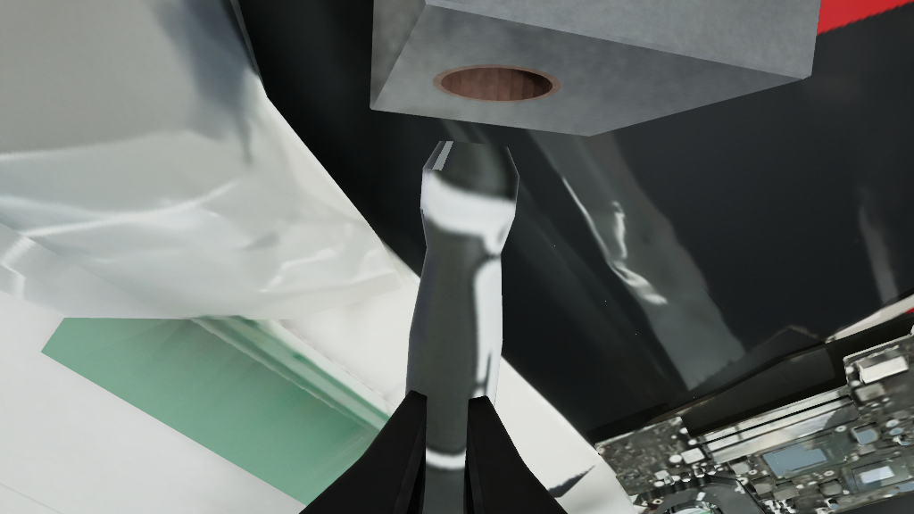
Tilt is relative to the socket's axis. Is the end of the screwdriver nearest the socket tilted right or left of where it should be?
right
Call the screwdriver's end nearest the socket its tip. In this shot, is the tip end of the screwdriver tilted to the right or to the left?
It's tilted to the right.
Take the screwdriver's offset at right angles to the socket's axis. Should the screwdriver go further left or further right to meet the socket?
right
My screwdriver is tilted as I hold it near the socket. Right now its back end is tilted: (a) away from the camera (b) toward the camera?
a
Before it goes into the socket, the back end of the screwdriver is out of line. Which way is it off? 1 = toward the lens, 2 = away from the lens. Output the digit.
2
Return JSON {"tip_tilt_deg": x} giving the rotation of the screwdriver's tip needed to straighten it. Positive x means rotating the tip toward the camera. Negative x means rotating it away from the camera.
{"tip_tilt_deg": -7}
